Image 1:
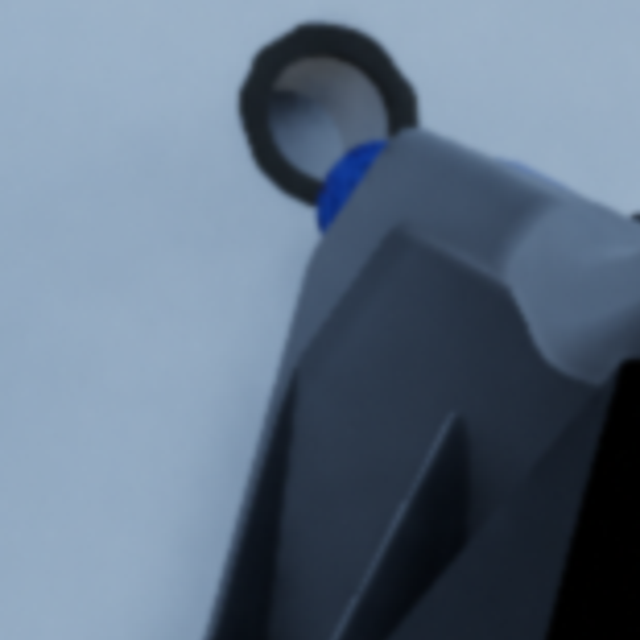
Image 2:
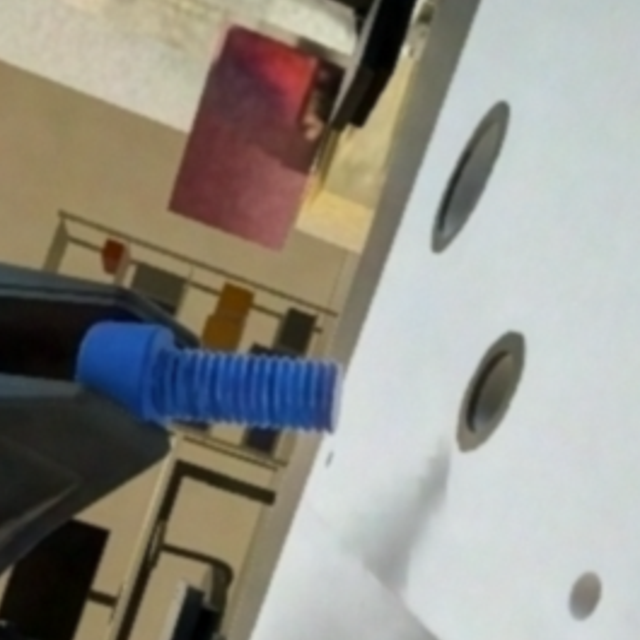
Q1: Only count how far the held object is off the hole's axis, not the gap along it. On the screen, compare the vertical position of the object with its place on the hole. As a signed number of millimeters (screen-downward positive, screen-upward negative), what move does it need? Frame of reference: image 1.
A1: -9 mm
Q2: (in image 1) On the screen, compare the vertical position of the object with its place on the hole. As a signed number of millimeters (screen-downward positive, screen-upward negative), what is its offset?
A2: +9 mm
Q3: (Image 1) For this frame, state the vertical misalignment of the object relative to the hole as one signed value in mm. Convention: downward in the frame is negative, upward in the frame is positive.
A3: -9 mm
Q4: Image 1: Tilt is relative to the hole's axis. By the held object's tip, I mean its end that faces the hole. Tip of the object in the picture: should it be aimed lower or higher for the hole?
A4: lower
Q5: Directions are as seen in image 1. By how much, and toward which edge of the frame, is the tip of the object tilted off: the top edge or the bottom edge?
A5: 23° toward the top edge
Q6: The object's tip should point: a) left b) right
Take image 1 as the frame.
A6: a
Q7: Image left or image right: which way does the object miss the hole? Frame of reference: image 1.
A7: Image left
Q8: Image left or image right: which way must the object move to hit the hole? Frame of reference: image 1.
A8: Image right
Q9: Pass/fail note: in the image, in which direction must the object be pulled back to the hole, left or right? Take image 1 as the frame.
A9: Right
